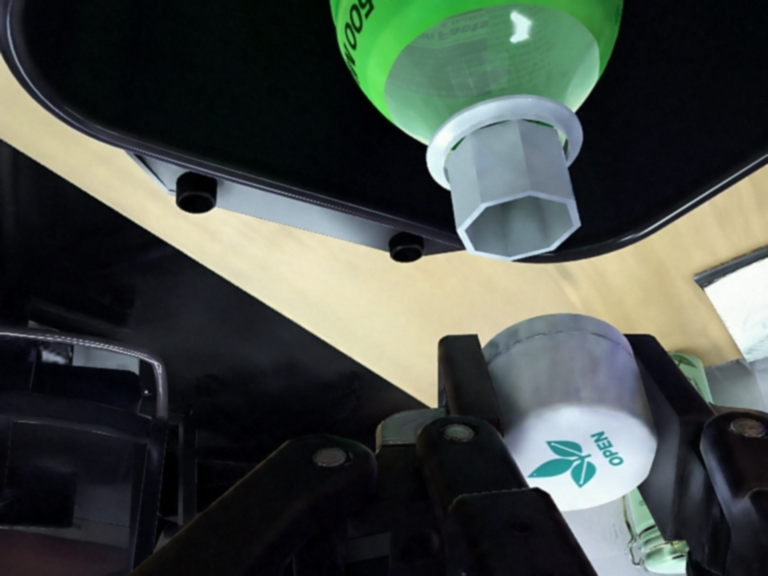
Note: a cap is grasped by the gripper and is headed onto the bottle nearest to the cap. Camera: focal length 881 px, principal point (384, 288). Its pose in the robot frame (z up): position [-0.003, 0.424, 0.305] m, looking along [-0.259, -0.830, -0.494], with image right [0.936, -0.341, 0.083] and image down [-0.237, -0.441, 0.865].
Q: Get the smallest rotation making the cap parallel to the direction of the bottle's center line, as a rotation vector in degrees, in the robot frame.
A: [19, -3, 0]

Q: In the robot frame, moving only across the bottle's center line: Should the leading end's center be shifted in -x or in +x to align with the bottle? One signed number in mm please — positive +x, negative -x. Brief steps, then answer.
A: Move right ≈ -0.9 mm, along [0.99, -0.11, 0.00]
Move away from the camera ≈ -5.0 mm, along [-0.11, -0.99, 0.00]
x: -0.9 × 0.99 + -5.0 × -0.11 = -0.3 mm
=> -0.3

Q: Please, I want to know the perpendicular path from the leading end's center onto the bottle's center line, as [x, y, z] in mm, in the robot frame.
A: [-0.3, 5.0, 0.0]

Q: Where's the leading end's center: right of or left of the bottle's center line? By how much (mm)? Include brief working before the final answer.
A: Leading end at (551, 370), bottle at (519, 228)
Gap along the axis ≈ 28.5 mm
Pushed straight on, it lands at (525, 240)
Its miss has a component of 4.4 px right
Scale that way ≈ 5.15 px/mm
Offset = 4.4 / 5.15 = 0.9 mm
=> right, 0.9 mm

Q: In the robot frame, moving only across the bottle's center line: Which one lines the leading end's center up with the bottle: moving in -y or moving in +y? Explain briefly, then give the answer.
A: Move right ≈ -0.9 mm, along [0.99, -0.11, 0.00]
Move away from the camera ≈ -5.0 mm, along [-0.11, -0.99, 0.00]
y: -0.9 × -0.11 + -5.0 × -0.99 = 5.0 mm
=> +y

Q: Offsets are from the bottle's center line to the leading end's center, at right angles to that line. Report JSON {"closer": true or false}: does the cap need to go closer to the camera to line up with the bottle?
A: {"closer": true}

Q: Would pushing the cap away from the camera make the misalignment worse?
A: Yes

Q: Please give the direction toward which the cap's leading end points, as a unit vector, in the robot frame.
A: [-0.05, -0.32, -0.95]

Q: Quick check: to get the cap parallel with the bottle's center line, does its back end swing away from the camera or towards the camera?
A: away

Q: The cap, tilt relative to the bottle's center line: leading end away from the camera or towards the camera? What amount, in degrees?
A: away, 19°

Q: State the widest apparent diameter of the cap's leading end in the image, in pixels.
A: 163 px

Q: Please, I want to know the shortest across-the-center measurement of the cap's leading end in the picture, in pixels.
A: 108 px

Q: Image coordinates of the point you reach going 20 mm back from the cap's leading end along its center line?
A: (569, 458)

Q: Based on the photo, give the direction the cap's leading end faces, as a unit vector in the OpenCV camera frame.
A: [-0.01, -0.66, 0.75]

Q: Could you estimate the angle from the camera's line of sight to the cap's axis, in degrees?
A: 48°

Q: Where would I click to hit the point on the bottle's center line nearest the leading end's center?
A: (544, 360)

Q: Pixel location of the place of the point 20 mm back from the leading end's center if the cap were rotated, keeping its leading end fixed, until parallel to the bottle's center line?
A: (571, 476)

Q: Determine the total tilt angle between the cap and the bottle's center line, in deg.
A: 19°

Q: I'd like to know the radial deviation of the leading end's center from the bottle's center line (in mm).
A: 5.0 mm
